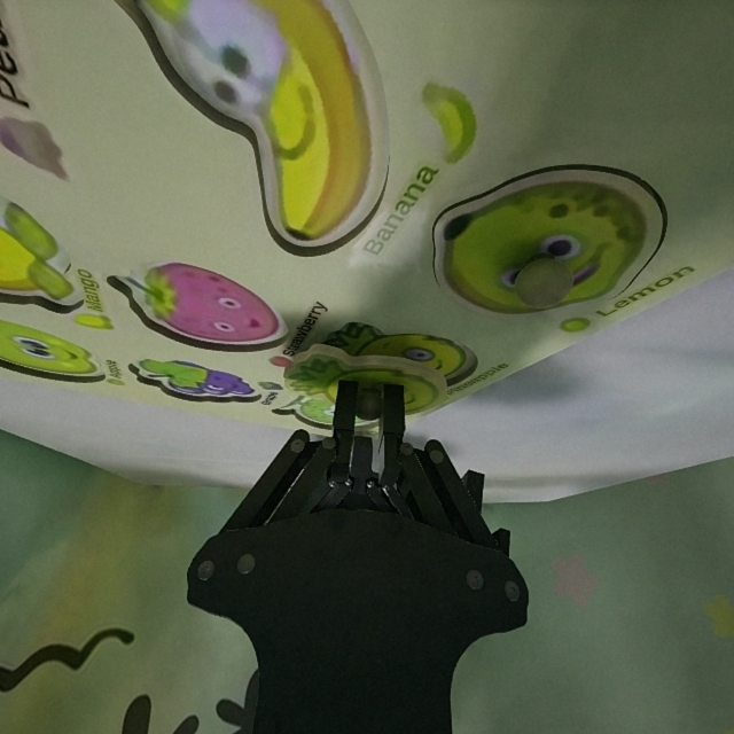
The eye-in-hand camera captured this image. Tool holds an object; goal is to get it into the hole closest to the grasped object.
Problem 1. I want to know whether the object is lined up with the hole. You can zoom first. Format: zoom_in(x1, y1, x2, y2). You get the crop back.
zoom_in(130, 130, 560, 560)
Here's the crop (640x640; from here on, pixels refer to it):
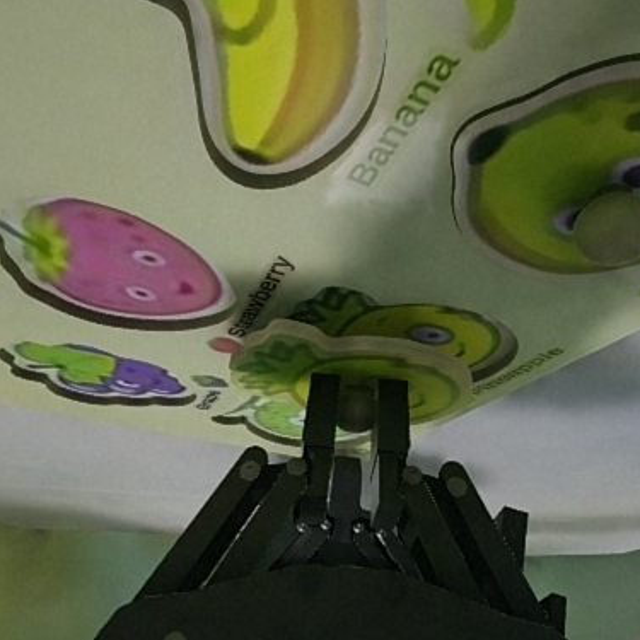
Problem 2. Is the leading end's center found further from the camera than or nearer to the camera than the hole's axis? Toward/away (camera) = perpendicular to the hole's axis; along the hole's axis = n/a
further
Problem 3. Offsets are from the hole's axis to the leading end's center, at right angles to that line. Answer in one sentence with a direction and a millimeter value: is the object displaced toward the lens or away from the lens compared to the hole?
It is displaced 2.4 mm away from the lens.
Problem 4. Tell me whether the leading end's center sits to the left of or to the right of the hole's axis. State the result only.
left
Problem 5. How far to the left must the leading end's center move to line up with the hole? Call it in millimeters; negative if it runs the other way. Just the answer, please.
-11.4
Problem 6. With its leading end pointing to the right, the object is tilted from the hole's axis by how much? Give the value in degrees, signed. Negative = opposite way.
+1
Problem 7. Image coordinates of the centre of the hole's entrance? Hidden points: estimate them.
(396, 348)
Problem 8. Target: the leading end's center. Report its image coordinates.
(352, 374)
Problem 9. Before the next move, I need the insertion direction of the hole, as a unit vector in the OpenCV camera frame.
[0.05, -0.89, 0.45]
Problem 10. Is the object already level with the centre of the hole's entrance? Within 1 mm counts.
no
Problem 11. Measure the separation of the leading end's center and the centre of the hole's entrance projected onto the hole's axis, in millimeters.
7.2 mm
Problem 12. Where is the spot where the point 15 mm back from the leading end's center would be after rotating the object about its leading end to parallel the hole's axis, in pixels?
(348, 428)
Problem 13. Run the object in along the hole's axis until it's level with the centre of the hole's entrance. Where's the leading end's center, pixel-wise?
(353, 350)
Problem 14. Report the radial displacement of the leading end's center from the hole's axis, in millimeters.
11.7 mm
